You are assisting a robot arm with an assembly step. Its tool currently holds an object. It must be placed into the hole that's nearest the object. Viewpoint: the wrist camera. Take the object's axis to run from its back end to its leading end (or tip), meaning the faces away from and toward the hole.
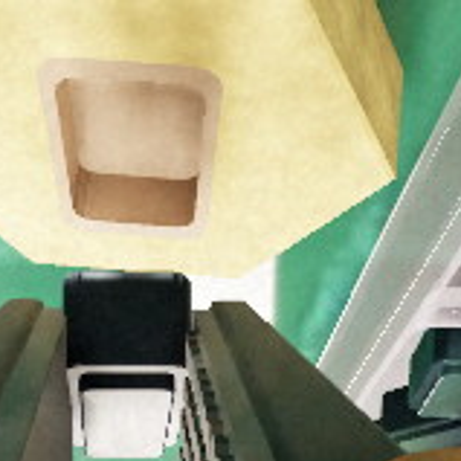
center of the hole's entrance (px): (131, 161)
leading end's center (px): (125, 325)
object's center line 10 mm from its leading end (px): (125, 402)
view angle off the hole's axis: 57°
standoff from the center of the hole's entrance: 26 mm
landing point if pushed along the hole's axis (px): (146, 136)
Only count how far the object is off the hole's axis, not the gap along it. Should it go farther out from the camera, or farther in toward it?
Farther out from the camera, 6 mm.
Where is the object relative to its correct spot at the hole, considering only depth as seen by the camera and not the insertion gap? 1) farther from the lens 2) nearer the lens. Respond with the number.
2
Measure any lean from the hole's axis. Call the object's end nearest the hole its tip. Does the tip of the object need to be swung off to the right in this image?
Yes.
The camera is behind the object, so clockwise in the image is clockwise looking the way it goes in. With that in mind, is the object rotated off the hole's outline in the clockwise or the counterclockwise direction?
It's rotated off in the clockwise direction.
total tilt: 7°
